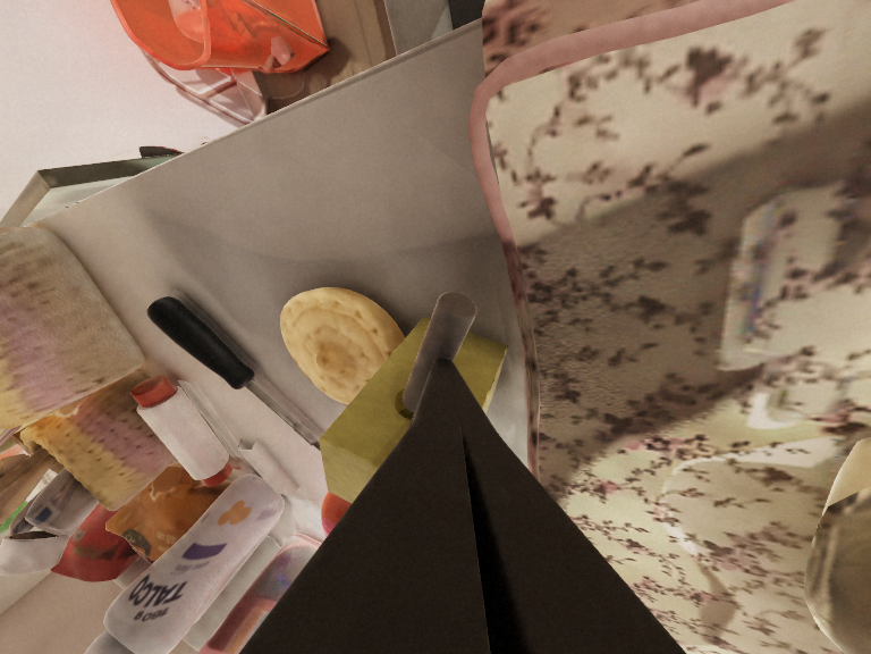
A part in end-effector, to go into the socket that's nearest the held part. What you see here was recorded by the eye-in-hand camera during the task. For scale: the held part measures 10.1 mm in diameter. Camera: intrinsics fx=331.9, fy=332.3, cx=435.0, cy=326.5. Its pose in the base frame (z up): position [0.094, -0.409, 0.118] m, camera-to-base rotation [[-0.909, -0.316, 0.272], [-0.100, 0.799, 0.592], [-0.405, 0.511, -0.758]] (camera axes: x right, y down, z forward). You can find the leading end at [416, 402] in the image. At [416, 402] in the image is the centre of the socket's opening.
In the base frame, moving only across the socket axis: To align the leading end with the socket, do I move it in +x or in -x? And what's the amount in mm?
0.5 mm +x
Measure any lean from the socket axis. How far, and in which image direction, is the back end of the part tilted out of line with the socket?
10° to the right
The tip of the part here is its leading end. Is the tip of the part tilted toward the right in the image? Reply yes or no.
no
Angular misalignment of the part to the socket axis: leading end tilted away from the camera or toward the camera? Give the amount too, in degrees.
7° away
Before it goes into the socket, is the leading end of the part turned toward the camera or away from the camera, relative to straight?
away
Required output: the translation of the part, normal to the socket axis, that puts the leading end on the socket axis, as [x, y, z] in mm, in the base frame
[0.5, 0.0, -1.7]
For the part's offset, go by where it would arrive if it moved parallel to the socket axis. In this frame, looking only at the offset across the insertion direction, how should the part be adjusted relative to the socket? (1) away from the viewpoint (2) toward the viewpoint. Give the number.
1
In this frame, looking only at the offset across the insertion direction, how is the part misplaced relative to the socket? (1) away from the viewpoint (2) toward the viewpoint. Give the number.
2
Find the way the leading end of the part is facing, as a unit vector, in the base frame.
[0.21, 0.98, -0.05]
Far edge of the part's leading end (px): [417, 389]
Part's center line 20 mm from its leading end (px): [431, 365]
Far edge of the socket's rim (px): [418, 385]
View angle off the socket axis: 41°
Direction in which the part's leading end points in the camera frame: [-0.27, 0.69, 0.67]
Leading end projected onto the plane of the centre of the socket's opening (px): [415, 406]
